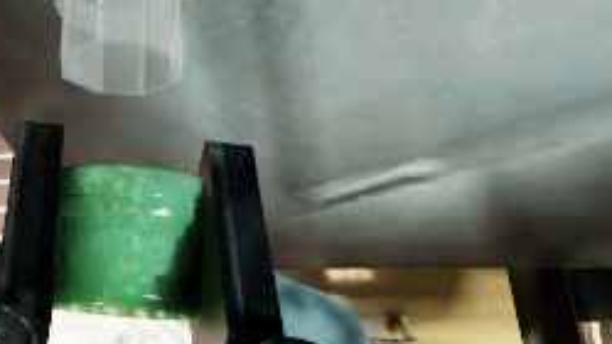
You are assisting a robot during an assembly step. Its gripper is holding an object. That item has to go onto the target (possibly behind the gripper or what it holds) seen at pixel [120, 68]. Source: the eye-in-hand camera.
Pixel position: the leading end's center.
(127, 181)
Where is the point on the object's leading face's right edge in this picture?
(209, 186)
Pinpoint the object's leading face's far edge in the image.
(127, 194)
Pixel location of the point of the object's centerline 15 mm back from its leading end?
(122, 280)
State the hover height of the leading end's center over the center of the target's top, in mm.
18 mm
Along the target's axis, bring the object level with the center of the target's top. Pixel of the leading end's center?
(130, 75)
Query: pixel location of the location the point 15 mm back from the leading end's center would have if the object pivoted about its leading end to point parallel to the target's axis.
(124, 277)
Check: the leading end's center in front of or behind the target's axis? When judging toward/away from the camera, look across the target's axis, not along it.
behind
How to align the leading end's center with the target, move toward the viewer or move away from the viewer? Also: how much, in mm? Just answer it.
toward, 2 mm
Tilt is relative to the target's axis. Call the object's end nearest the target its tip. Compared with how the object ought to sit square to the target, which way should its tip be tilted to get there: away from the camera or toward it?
Away from the camera
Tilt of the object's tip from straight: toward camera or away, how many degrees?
Toward, 10°
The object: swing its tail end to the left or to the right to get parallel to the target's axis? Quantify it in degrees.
right, 1°
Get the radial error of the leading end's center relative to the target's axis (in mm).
3 mm
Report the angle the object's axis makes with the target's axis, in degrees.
10°
